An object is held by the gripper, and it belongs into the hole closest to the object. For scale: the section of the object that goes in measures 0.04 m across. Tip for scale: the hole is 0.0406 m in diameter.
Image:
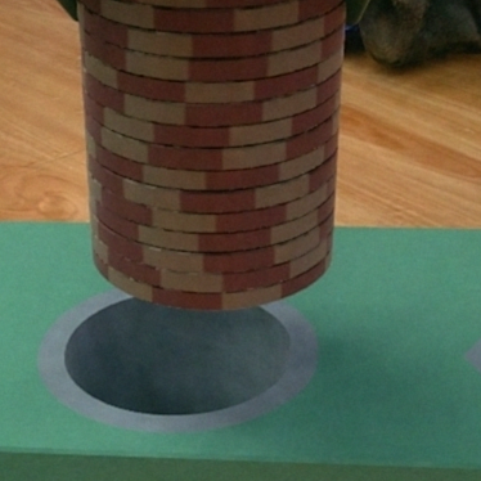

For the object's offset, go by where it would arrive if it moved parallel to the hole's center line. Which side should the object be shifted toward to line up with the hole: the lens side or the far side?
the far side

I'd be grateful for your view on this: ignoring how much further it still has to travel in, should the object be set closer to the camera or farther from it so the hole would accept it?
farther

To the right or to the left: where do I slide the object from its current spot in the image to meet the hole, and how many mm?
To the left, 6 mm

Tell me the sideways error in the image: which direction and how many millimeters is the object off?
Right, 6 mm
